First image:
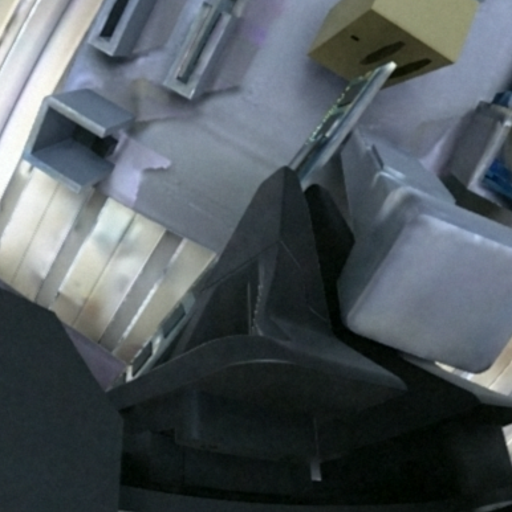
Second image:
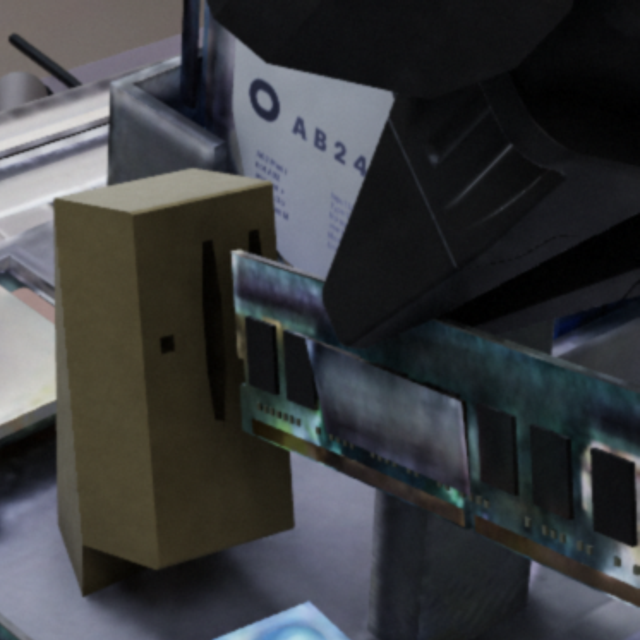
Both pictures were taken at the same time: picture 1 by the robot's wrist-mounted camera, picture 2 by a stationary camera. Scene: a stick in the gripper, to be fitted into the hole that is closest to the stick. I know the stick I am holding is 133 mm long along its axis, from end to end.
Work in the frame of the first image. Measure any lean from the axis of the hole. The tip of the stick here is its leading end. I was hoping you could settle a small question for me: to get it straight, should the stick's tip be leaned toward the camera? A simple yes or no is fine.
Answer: Yes
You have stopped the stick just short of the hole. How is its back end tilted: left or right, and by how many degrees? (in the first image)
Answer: Left, 11°
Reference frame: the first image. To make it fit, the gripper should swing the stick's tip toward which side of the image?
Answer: Left
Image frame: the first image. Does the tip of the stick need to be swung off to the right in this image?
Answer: No.
